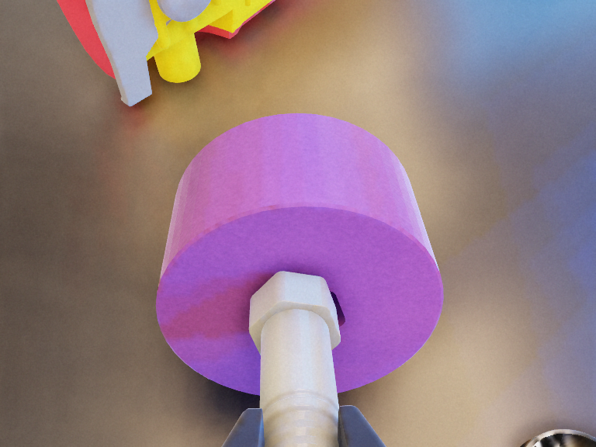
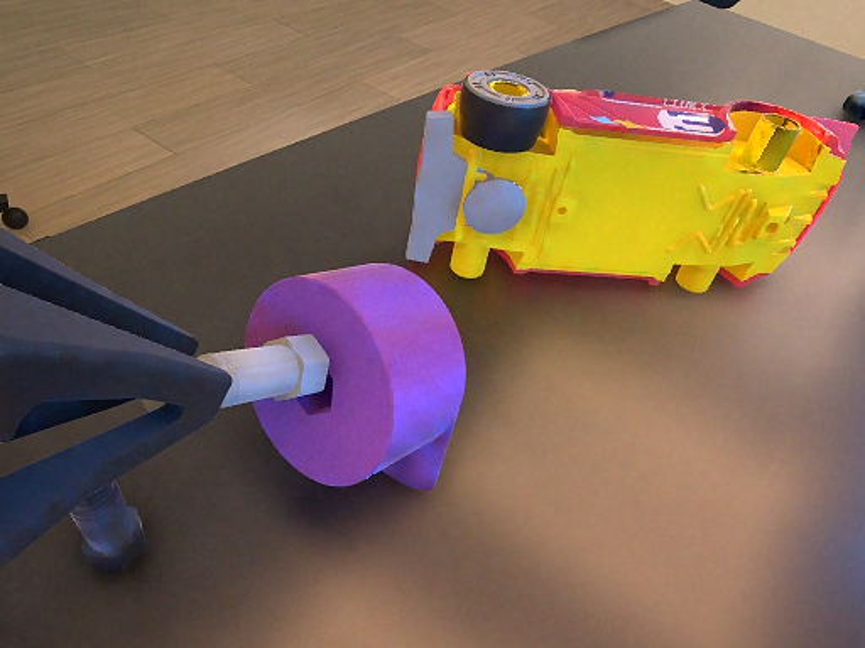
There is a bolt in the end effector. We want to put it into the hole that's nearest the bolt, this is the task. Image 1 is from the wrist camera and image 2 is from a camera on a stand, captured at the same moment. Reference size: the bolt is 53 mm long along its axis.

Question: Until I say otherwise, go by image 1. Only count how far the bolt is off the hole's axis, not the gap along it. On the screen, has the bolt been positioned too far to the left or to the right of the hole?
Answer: It has been positioned too far to the left.
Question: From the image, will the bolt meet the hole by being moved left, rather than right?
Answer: No
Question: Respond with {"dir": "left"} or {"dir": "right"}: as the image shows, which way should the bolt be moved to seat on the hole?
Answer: {"dir": "right"}
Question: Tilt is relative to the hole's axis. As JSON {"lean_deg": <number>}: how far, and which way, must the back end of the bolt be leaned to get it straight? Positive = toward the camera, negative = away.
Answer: {"lean_deg": -8.9}
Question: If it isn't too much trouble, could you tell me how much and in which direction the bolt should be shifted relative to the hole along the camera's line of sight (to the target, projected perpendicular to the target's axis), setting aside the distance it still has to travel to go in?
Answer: 7.9 mm away from the camera
